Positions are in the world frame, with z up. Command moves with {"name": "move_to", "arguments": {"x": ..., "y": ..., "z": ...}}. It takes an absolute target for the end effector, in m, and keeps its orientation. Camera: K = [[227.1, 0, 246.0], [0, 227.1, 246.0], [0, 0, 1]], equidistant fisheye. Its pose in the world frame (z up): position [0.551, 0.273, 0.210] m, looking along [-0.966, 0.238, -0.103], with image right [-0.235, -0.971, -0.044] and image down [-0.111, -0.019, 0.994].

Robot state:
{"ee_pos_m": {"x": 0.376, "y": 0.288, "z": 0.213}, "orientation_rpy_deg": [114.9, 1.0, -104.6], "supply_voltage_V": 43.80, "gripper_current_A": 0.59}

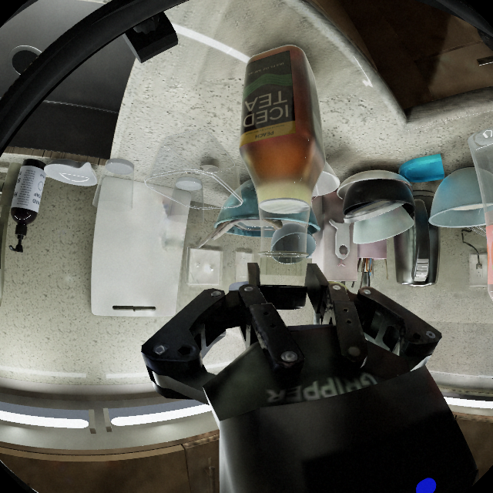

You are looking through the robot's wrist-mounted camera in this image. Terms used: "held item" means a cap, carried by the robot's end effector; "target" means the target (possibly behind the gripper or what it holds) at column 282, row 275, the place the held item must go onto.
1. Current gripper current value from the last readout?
0.59 A
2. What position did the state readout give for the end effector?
{"x": 0.376, "y": 0.288, "z": 0.213}
